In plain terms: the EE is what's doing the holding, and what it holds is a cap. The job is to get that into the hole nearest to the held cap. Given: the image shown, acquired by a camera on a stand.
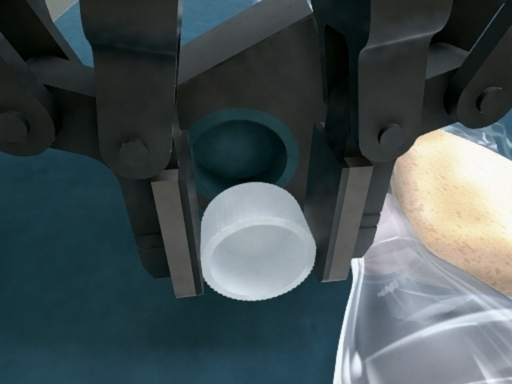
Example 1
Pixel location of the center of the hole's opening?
(238, 161)
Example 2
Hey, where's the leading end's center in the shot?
(251, 221)
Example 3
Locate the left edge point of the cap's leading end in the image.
(201, 226)
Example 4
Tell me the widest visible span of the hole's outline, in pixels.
98 px
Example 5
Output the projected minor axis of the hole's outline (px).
77 px
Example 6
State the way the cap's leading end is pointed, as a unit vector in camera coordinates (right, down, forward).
[-0.13, -0.57, 0.81]
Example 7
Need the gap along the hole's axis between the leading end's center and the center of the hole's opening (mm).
24 mm
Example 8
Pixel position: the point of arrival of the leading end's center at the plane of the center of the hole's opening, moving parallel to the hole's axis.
(247, 171)
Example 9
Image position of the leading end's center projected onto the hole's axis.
(241, 211)
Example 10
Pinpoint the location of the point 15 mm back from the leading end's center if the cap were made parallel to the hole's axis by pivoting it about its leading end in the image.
(254, 261)
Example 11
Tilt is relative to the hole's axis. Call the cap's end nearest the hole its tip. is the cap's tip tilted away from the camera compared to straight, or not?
yes
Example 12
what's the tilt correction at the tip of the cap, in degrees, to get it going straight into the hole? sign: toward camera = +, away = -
+8.7°
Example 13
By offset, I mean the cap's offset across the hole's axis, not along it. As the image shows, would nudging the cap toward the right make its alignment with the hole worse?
Yes
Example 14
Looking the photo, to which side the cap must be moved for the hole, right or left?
Left
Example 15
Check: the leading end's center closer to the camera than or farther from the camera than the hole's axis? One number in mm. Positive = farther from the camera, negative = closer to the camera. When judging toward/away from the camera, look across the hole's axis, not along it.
5
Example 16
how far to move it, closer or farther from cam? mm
closer, 5 mm
